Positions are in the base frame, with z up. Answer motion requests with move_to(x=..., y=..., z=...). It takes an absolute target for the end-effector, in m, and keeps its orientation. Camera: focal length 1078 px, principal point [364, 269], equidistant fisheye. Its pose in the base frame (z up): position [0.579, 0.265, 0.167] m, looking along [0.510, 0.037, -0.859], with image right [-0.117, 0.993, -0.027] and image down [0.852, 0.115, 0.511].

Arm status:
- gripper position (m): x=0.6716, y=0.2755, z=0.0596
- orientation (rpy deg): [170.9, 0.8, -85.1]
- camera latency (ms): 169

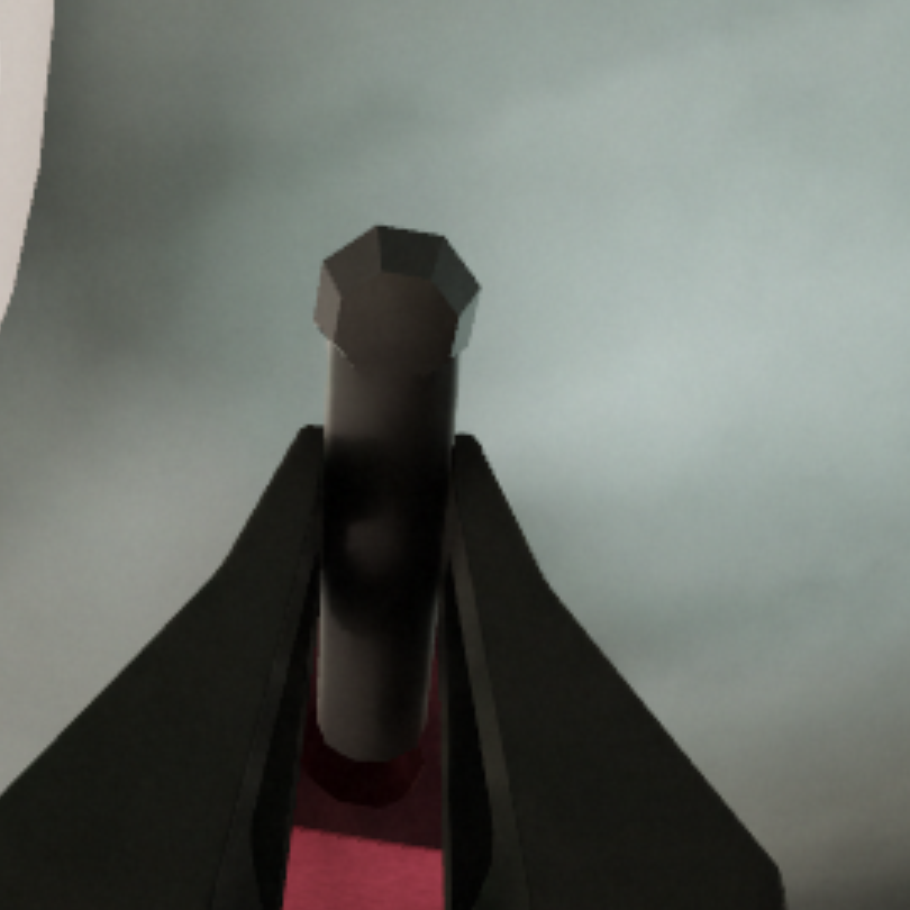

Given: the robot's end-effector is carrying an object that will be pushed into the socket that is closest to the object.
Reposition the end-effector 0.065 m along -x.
move_to(x=0.6066, y=0.2755, z=0.0596)
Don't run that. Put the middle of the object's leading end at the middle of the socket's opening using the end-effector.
move_to(x=0.6800, y=0.2749, z=0.0592)
